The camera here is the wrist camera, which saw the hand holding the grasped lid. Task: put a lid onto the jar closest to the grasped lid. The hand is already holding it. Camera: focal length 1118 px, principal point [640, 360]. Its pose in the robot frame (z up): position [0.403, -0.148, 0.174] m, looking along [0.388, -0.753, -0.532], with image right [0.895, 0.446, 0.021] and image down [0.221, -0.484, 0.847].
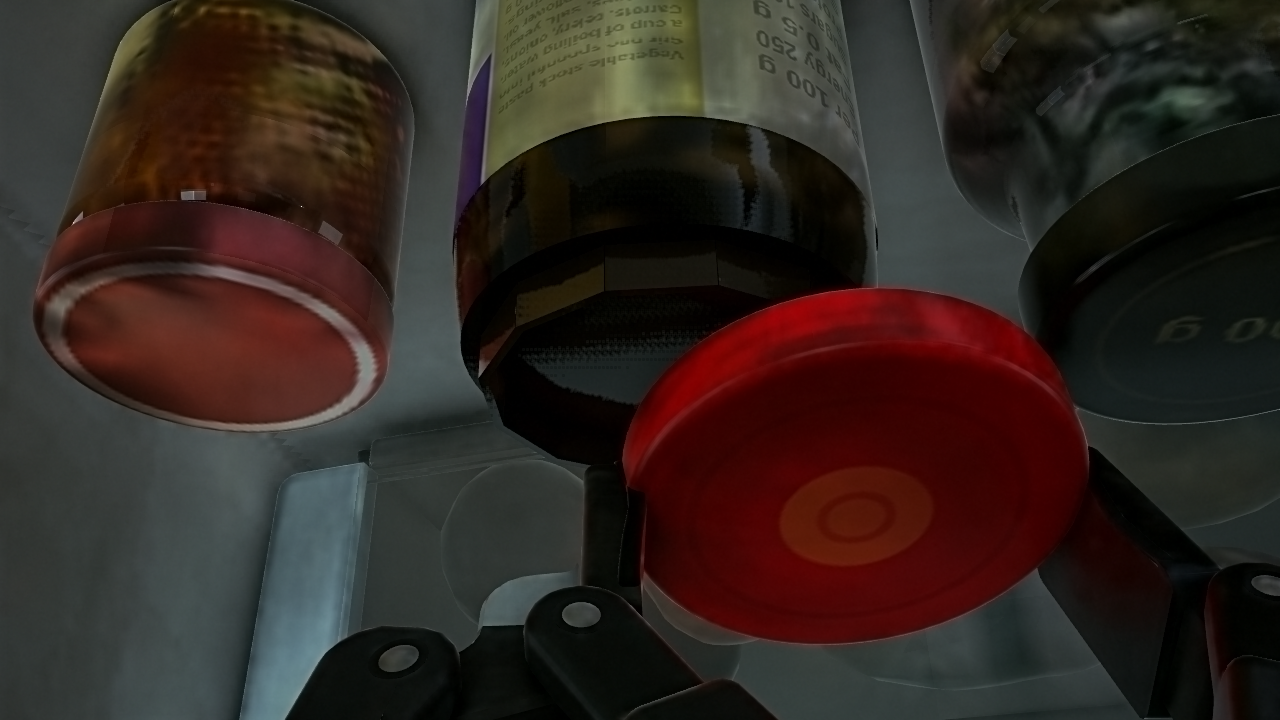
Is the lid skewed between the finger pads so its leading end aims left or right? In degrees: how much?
Right, 2°

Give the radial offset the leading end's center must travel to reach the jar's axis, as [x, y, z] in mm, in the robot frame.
[-21.2, -12.8, 0.0]

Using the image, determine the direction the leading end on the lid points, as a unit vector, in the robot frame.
[0.11, -0.25, -0.96]

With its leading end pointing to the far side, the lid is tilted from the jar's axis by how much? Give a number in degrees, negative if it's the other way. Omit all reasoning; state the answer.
16

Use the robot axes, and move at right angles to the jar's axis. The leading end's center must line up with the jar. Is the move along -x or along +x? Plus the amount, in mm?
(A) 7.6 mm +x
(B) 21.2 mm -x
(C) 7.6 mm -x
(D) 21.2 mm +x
B

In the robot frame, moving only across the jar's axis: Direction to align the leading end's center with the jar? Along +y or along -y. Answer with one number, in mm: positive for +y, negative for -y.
-12.8

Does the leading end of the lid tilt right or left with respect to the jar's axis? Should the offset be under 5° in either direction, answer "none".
none

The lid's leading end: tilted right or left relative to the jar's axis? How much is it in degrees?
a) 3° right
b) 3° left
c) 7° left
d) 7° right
b

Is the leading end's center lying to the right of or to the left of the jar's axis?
Right
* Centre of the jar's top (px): [668, 395]
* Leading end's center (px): [842, 459]
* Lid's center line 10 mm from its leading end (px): [854, 512]
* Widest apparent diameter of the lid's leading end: 452 px
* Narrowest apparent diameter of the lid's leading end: 300 px
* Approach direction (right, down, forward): [-0.02, -0.85, 0.53]
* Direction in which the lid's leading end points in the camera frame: [-0.03, -0.67, 0.74]
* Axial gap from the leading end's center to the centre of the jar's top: 12.4 mm
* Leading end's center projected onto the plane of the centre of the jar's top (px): [833, 385]
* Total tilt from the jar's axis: 16°
